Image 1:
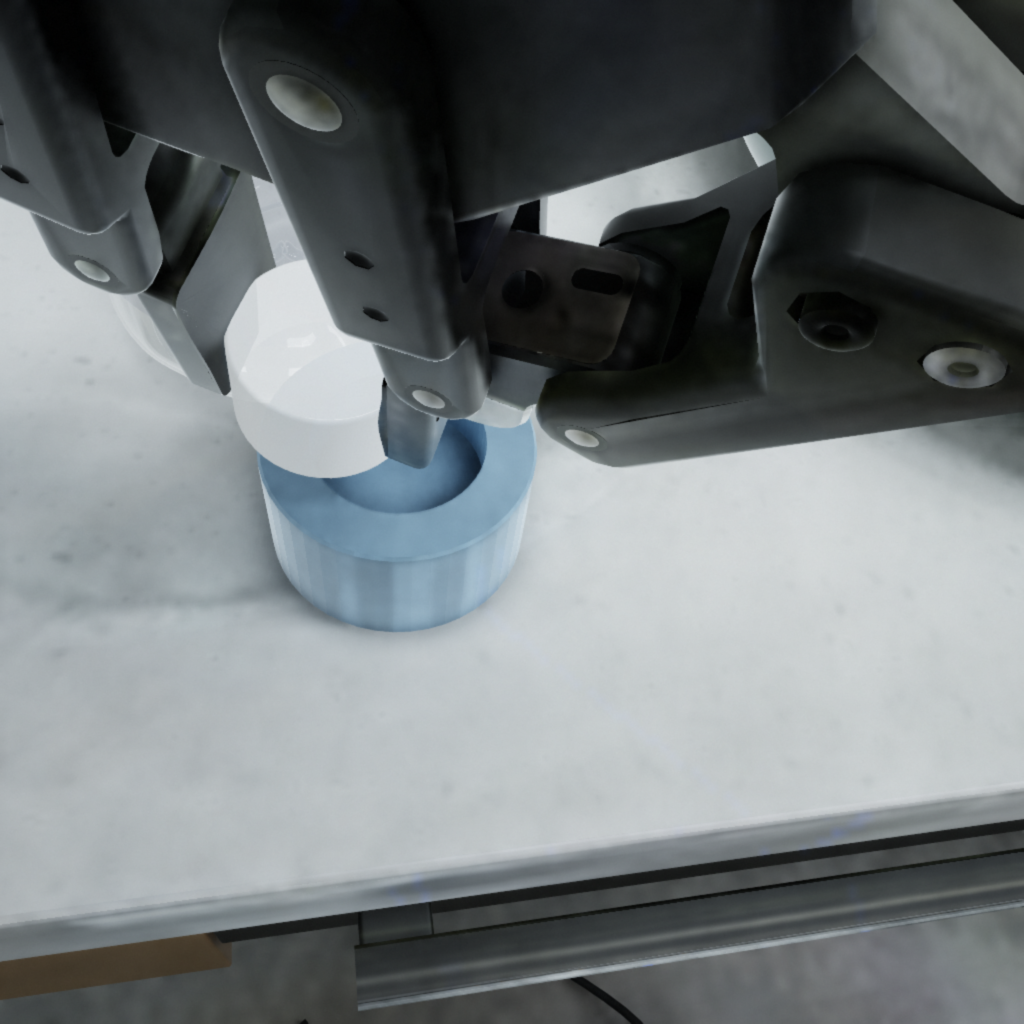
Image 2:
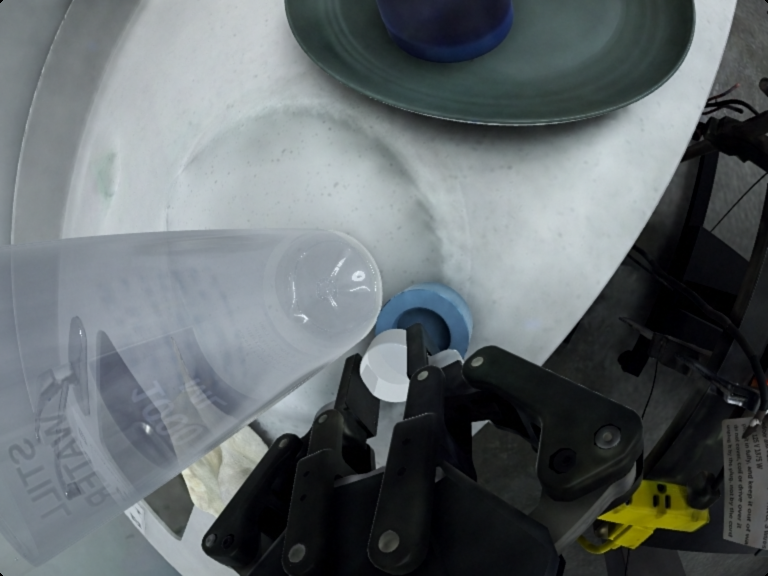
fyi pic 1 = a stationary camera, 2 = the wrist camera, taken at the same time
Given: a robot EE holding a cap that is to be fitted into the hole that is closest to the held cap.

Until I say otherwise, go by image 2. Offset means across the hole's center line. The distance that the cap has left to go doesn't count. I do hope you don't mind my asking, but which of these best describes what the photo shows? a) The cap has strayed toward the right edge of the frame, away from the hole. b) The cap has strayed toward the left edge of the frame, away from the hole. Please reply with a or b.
b
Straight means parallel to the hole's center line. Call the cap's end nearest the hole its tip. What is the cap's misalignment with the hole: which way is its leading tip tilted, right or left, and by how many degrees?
Left, 10 degrees
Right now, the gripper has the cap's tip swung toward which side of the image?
Left
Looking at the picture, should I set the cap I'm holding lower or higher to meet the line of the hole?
higher
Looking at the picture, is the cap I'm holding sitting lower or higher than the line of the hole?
lower
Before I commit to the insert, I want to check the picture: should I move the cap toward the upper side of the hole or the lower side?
Move it toward the upper side in the picture.
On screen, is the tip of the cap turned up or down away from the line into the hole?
up
